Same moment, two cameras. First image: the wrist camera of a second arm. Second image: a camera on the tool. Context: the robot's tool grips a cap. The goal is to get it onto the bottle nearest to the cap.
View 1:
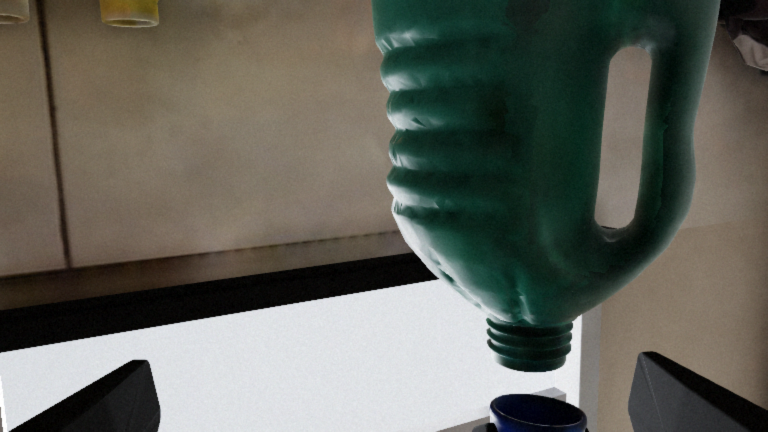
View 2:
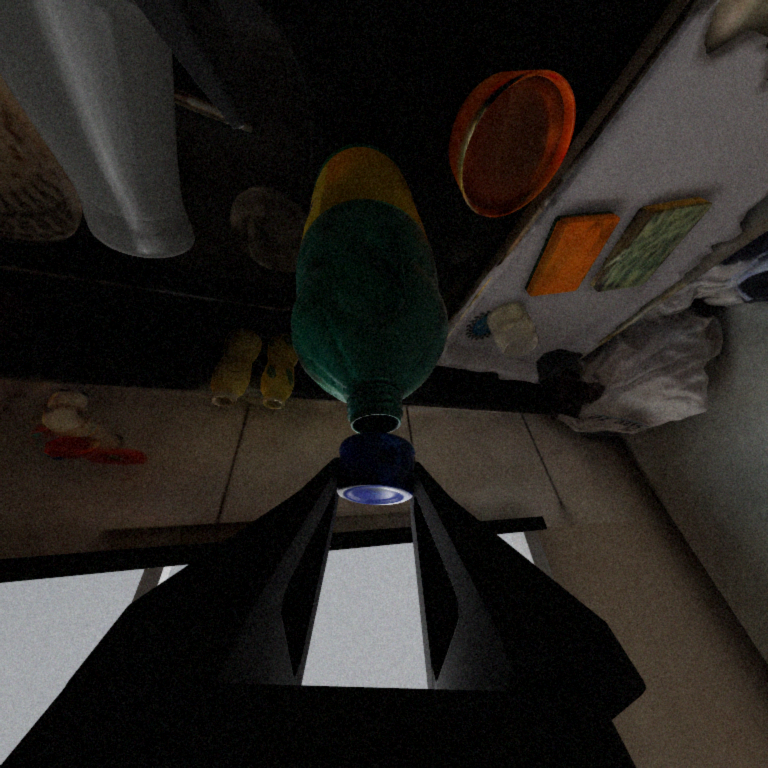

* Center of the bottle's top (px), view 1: (528, 358)
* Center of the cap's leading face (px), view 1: (537, 409)
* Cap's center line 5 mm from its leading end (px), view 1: (536, 422)
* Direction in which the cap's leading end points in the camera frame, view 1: [0.07, -1.00, -0.04]
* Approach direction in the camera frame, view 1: [-0.02, -0.99, -0.16]
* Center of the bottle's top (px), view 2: (376, 425)
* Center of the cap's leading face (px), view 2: (377, 449)
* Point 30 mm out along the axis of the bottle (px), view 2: (379, 485)
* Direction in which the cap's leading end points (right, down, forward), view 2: [0.03, -0.77, 0.64]
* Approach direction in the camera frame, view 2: [-0.07, -0.83, 0.56]
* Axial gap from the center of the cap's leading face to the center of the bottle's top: 16.1 mm
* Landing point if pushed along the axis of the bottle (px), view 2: (375, 418)
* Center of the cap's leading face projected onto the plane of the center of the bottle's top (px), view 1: (538, 367)

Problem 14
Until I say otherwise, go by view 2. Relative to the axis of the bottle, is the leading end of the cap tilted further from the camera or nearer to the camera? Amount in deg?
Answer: 5° further

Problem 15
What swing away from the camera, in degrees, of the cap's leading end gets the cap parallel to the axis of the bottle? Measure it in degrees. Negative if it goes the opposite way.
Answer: -5

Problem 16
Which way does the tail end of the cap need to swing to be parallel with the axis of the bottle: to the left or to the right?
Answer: Right

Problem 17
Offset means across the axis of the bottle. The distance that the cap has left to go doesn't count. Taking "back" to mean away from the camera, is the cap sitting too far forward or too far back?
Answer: too far forward

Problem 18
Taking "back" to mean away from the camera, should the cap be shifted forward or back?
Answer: back

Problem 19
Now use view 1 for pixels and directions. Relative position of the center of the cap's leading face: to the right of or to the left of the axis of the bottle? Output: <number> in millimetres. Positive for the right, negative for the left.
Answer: 3.8

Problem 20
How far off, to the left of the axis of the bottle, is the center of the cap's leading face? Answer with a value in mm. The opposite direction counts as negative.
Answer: -3.8
